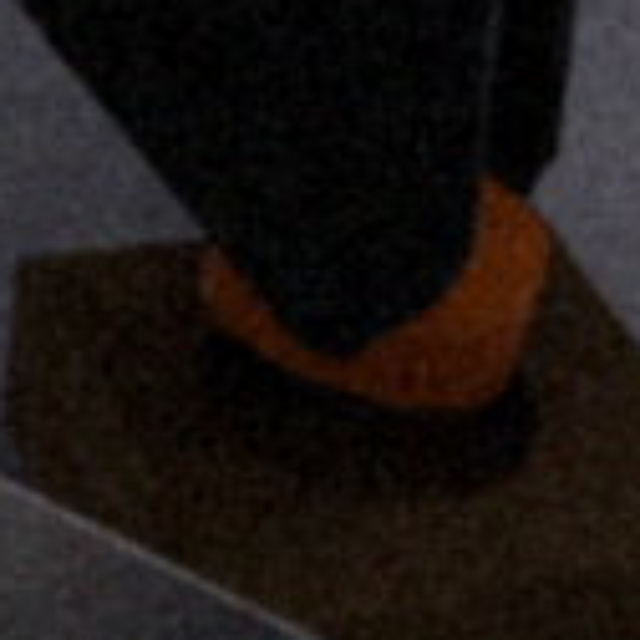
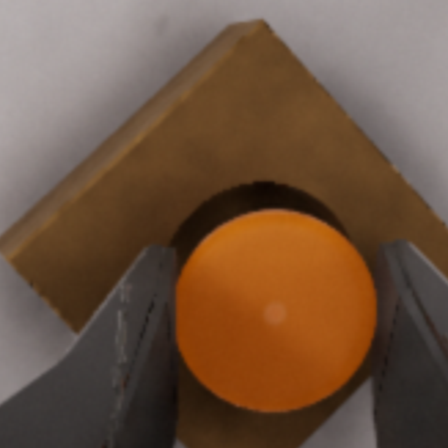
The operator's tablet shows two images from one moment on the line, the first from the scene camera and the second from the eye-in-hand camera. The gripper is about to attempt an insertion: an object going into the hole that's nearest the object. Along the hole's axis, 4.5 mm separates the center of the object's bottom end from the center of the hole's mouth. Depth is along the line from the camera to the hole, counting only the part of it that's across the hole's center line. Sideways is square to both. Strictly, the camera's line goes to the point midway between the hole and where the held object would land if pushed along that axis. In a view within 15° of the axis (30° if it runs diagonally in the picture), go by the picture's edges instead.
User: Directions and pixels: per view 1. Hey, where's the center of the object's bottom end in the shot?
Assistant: x=354, y=332
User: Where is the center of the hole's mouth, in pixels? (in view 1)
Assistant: x=371, y=391
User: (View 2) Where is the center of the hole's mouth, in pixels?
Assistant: x=260, y=283
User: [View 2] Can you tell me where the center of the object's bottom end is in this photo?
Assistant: x=273, y=305
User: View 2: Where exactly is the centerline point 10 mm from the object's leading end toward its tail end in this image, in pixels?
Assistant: x=274, y=312
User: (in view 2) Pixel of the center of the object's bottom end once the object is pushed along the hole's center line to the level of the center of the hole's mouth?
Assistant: x=261, y=299
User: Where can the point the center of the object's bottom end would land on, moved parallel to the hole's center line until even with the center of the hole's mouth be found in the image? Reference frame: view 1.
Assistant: x=344, y=384
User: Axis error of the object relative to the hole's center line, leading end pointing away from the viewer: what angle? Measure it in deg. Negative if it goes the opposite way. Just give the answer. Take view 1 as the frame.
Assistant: -15.1
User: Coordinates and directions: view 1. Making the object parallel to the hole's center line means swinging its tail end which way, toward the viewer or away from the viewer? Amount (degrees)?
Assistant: Toward, 15.1°
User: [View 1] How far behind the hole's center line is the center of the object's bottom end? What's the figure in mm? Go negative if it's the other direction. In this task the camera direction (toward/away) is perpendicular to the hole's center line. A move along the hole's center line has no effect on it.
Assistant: 0.2
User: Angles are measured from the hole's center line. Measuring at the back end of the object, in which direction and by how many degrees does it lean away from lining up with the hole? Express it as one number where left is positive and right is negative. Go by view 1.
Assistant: -7.6°
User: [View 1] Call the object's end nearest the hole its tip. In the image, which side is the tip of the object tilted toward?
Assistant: Left
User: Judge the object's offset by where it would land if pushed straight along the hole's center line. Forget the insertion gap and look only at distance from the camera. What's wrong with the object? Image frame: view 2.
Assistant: Too far from the camera.
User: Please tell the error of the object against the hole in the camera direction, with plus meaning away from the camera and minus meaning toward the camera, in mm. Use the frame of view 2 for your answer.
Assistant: +0.9 mm
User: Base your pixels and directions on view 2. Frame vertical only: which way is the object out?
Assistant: Toward the bottom
